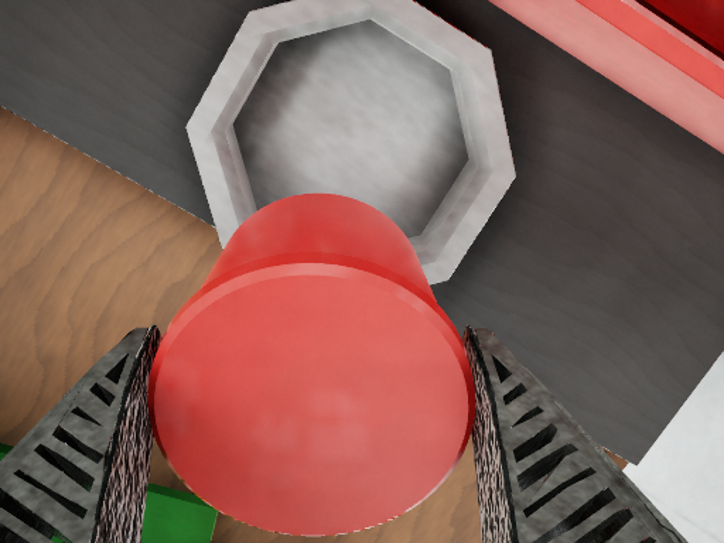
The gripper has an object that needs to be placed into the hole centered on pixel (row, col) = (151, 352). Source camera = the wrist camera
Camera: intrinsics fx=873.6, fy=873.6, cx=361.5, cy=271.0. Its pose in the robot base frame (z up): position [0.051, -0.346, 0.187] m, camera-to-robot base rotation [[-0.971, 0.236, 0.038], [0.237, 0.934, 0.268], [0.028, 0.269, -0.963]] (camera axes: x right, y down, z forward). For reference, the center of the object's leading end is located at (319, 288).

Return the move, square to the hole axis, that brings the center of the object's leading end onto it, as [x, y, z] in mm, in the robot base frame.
[-9.7, -16.6, 0.0]
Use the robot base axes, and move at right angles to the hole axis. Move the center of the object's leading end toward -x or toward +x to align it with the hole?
-x
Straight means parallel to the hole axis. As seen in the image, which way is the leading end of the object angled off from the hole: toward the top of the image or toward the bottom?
top
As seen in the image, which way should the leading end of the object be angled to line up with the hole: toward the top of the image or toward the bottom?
bottom
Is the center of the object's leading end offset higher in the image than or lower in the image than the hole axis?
lower
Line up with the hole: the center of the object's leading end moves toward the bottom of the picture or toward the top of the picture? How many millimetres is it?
up, 18 mm
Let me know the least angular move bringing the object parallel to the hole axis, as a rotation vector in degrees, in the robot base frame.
[10, -3, 0]
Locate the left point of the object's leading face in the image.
(216, 288)
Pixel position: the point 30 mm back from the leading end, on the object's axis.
(313, 396)
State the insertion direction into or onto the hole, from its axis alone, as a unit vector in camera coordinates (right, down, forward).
[-0.03, -0.27, 0.96]
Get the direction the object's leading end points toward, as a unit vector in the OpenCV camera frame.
[-0.02, -0.44, 0.90]
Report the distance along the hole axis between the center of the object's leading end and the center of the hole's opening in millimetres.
Can't tell exactly from nearly end-on: probably 13 to 29 mm. A side view would settle it.
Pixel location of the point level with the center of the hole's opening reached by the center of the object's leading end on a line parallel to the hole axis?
(322, 253)
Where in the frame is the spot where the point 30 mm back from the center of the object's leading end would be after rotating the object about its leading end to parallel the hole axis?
(315, 358)
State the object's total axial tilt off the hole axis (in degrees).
10°
